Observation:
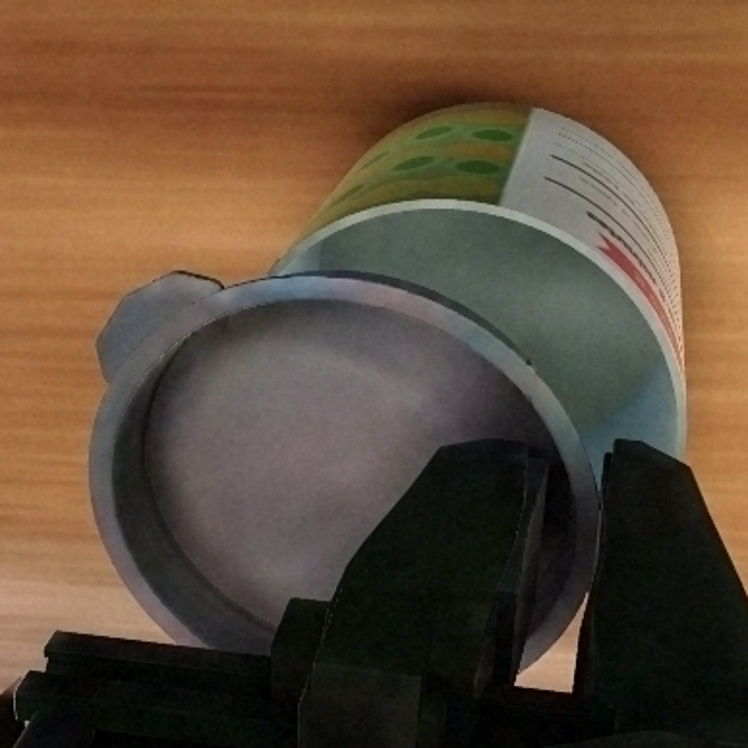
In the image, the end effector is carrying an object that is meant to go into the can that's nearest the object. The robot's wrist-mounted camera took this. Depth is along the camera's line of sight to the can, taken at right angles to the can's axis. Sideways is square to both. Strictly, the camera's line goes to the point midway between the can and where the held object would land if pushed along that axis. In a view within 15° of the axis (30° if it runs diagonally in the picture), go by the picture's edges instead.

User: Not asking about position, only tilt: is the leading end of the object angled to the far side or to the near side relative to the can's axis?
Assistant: Near side
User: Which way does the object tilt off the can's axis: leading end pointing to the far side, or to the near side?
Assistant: Near side
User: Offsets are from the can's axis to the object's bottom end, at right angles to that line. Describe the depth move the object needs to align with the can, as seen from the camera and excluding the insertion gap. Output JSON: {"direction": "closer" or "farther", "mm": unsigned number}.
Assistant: {"direction": "closer", "mm": 10.6}
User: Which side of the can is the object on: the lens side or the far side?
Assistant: the far side
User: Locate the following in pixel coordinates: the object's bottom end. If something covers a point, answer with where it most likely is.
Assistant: (358, 471)
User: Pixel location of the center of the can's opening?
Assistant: (450, 424)
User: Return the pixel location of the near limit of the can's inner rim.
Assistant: (530, 223)
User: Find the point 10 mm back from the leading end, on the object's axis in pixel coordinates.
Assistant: (342, 512)
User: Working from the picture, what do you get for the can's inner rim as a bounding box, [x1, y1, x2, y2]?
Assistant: [232, 207, 678, 614]
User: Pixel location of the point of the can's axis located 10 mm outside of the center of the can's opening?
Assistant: (438, 460)
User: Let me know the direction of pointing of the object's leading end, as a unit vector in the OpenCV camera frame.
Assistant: [0.09, -0.42, 0.90]
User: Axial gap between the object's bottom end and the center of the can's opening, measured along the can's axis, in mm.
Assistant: 2.3 mm
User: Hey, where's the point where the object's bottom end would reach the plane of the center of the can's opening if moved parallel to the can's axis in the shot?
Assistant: (362, 463)
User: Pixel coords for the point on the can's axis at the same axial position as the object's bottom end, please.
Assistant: (447, 431)
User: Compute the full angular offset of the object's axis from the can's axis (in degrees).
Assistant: 2°
